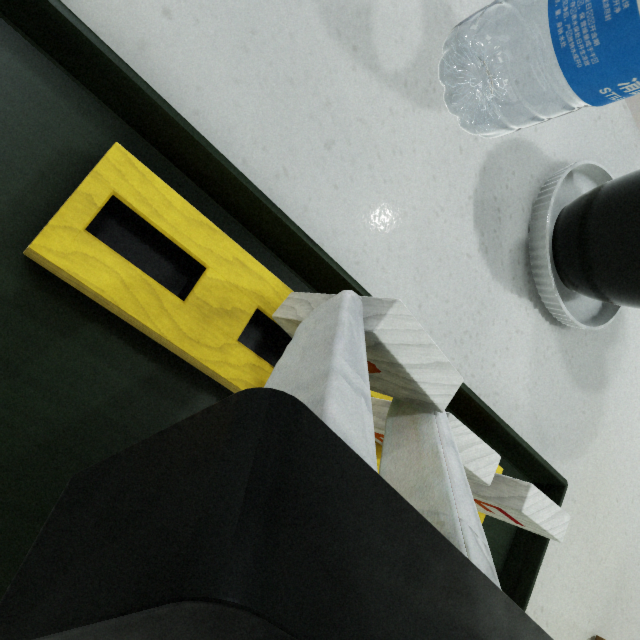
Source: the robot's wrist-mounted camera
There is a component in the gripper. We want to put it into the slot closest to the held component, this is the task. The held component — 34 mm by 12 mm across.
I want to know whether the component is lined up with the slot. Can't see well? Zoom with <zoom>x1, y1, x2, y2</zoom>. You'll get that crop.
<zoom>190, 220, 480, 510</zoom>
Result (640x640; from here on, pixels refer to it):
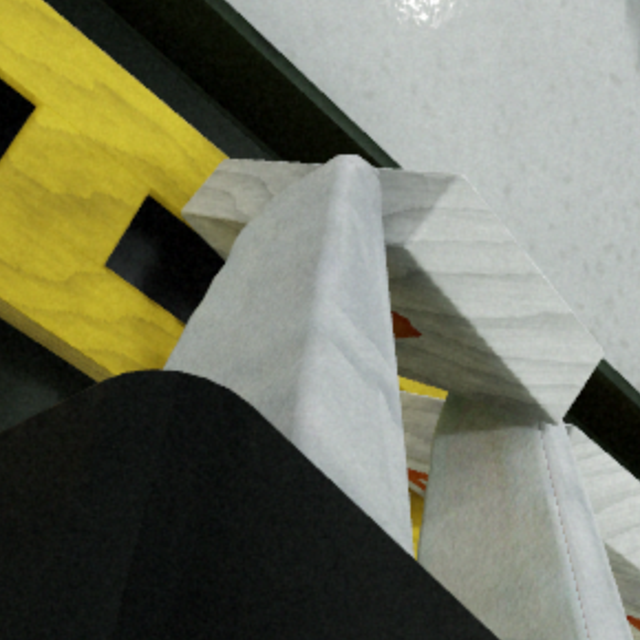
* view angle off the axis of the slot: 31°
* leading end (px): (269, 255)
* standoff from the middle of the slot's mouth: 9 mm
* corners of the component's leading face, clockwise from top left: (224, 154), (353, 294), (311, 350), (176, 212)
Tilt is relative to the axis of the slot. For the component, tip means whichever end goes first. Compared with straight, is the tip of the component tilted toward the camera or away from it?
The tip is tilted 3° away from the camera.
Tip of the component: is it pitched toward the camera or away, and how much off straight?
Away, 3°
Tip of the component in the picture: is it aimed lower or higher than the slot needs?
higher
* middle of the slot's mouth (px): (209, 290)
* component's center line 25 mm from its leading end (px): (360, 274)
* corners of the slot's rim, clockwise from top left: (150, 189), (304, 311), (265, 383), (103, 266)
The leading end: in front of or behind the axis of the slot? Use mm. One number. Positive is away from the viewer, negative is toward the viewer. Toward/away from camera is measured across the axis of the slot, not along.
5
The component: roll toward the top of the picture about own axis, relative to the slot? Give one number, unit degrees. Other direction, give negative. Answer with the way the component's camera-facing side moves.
7
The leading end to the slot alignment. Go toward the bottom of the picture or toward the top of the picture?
down
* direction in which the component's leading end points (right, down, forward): [-0.53, -0.08, 0.85]
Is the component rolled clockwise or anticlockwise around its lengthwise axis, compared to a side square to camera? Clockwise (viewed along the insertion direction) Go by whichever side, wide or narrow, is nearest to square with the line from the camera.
clockwise
